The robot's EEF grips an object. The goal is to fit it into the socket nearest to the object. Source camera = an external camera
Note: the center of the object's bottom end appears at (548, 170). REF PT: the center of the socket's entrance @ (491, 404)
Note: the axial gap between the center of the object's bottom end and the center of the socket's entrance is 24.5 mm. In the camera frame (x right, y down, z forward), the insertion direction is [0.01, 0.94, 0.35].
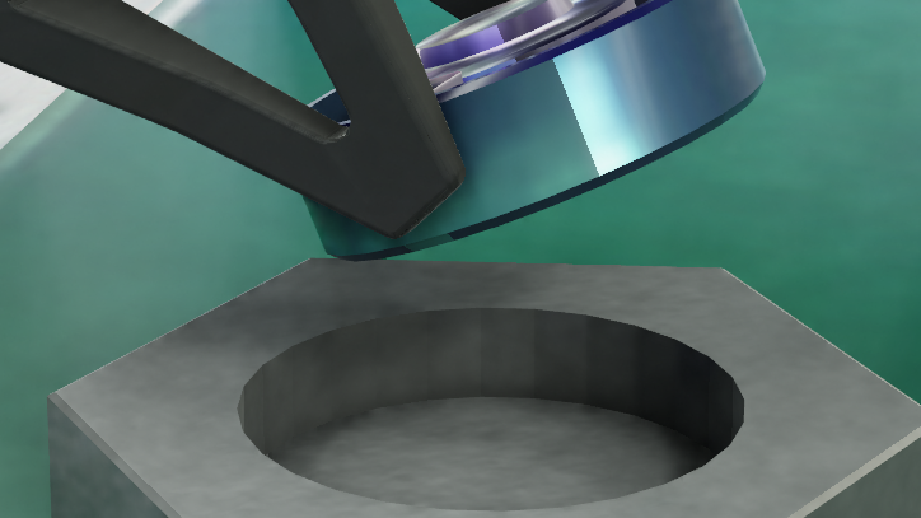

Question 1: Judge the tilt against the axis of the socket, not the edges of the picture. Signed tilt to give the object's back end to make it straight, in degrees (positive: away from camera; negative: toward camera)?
-12°
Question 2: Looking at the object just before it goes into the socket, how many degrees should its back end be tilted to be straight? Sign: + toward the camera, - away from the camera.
+12°
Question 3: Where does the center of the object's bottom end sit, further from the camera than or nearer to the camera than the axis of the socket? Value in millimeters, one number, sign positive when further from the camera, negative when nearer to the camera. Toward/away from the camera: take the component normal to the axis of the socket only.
24
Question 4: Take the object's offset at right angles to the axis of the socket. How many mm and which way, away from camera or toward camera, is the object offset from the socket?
24 mm away from the camera.
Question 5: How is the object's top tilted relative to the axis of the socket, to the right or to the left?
Left
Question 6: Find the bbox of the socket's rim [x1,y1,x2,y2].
[237, 308, 743, 510]
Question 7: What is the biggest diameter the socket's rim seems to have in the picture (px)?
506
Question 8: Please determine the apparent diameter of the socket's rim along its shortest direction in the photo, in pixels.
202
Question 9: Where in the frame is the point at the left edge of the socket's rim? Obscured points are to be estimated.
(237, 403)
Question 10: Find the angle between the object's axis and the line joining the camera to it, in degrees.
82
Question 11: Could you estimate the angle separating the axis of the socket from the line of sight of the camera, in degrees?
66
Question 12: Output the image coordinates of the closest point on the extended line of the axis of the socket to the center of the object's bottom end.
(490, 234)
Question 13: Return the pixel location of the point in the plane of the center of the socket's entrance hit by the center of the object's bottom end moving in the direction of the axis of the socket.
(547, 335)
